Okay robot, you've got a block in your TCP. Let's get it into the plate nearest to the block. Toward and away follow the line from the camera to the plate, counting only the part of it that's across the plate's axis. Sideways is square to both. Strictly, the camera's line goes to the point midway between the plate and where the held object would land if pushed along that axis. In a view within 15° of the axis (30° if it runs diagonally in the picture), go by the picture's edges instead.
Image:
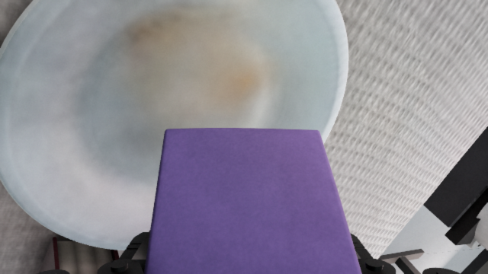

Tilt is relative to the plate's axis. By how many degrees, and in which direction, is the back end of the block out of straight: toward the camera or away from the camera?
3°, away from the camera
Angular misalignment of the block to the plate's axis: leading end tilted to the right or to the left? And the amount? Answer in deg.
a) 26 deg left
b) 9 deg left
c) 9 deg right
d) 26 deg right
d
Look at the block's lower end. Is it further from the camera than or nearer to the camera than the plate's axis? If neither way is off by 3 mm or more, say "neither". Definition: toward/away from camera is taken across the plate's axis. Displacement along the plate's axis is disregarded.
Further
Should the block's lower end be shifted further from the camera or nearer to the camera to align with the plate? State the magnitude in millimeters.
Nearer, 17 mm
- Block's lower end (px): [239, 173]
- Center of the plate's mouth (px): [197, 132]
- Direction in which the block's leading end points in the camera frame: [-0.03, -0.78, 0.63]
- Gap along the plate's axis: 22 mm
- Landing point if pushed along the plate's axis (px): [221, 146]
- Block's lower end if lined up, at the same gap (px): [214, 159]
